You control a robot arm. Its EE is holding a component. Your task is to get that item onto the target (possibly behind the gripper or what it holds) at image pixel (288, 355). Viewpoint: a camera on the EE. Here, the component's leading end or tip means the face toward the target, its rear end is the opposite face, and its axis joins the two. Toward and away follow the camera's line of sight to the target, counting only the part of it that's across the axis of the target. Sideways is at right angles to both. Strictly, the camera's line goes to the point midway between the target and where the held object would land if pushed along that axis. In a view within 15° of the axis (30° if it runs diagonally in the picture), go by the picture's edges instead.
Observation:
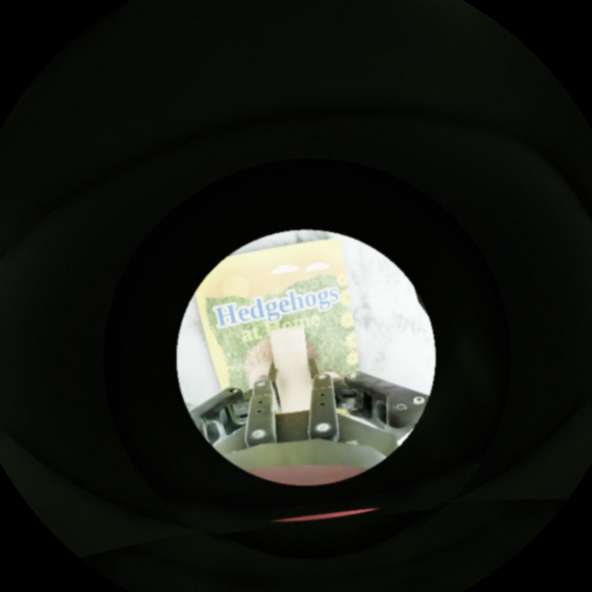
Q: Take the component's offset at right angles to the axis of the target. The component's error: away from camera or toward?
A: Away from the camera.
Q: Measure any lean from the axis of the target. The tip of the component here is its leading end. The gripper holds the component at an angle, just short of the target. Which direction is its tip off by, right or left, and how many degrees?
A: Right, 11 degrees
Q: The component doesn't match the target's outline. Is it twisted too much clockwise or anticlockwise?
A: clockwise
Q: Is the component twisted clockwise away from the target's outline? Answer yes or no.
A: Yes
